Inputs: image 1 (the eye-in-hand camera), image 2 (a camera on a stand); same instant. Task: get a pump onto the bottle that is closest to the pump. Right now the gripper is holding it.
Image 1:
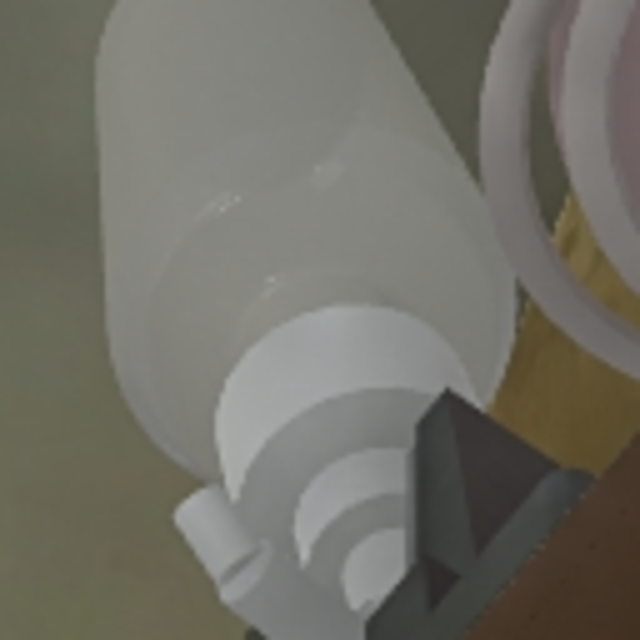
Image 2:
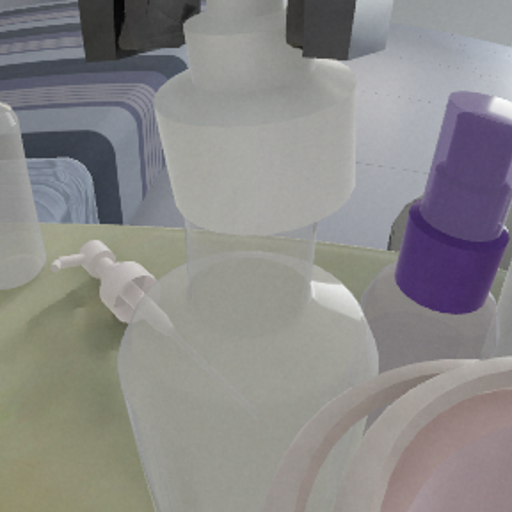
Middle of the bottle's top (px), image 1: (328, 361)
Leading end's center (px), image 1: (343, 415)
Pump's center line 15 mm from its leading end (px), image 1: (368, 499)
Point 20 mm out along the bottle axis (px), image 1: (352, 439)
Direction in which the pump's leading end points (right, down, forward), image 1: [-0.20, -0.43, 0.88]
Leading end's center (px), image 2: (264, 184)
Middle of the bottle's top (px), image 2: (249, 290)
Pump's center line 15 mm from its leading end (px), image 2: (257, 85)
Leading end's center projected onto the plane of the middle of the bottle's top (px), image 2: (259, 287)
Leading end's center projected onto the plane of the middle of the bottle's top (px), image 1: (322, 345)

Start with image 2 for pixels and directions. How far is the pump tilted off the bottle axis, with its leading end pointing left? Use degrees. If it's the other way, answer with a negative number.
-6

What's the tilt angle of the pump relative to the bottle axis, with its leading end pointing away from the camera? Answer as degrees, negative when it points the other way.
3

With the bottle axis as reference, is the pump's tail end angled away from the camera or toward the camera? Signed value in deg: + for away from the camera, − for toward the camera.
-3

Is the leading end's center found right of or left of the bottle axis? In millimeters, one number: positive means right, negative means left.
1.6

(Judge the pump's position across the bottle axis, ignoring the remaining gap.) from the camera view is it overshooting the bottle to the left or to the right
to the right
